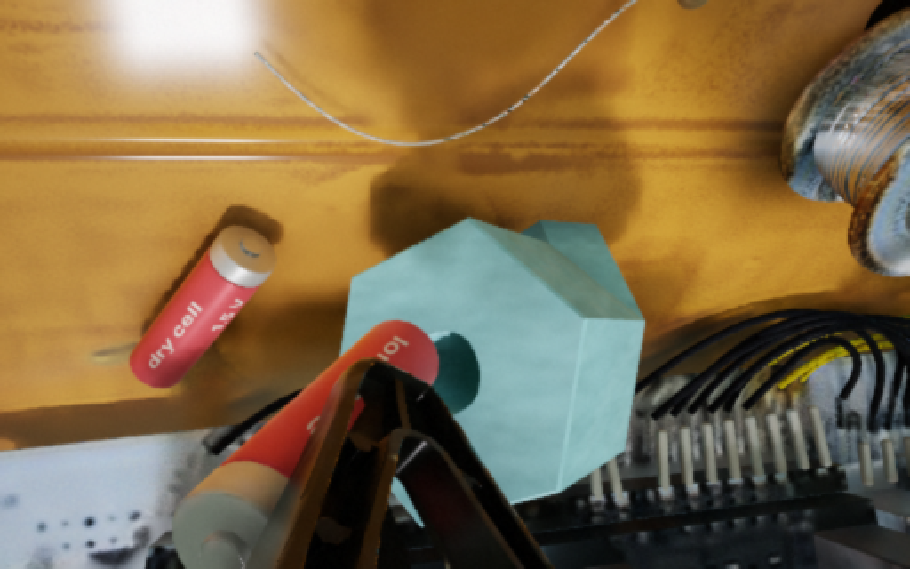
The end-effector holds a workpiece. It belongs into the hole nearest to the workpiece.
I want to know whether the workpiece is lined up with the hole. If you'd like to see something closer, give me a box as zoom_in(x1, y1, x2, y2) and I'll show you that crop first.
zoom_in(60, 40, 580, 560)
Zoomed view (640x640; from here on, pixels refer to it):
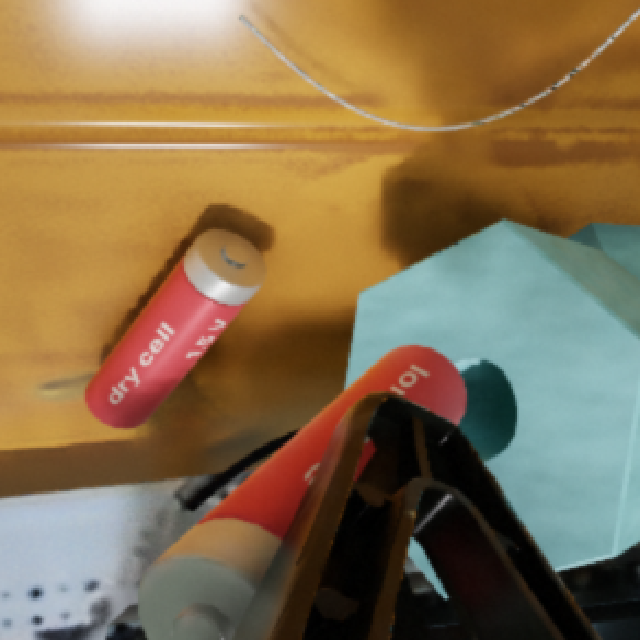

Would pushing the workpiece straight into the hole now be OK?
Not yet. Swing the workpiece's back end 22.0° toward the top of the picture and 10.9° to the far side, pivoting on its leading end. Shift the workpiece 3.8 mm toward the bottom of the picture and 0.8 mm to the near side. Then guide it straight in.
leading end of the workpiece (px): (421, 389)
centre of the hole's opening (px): (471, 410)
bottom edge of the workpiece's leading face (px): (432, 434)
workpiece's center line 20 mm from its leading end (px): (362, 455)
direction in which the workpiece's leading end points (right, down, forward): [0.27, -0.29, 0.92]
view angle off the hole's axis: 31.3°
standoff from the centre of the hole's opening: 12.0 mm
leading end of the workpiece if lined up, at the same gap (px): (428, 415)
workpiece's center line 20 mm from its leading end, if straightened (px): (325, 395)
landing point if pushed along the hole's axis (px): (465, 386)
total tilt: 24.4°
